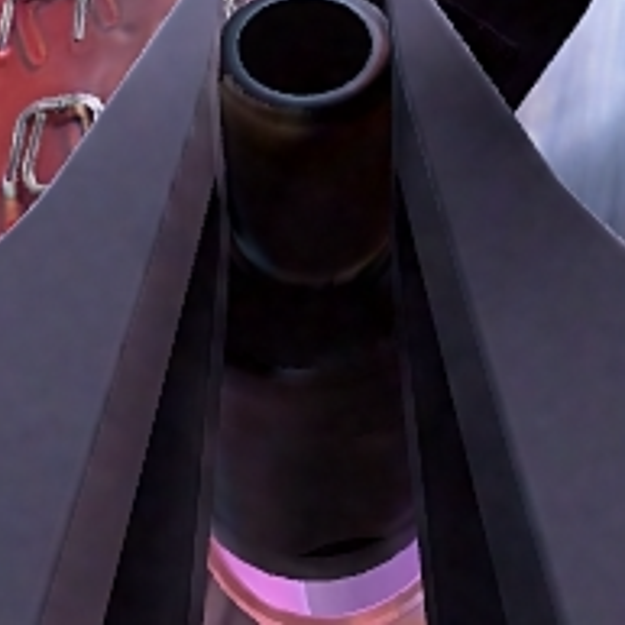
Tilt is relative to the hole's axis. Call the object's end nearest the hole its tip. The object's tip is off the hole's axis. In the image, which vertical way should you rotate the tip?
Up

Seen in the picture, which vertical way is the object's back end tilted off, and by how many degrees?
Up, 15°

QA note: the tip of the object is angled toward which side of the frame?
Left

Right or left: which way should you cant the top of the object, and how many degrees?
Left, 9 degrees

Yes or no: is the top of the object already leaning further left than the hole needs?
no
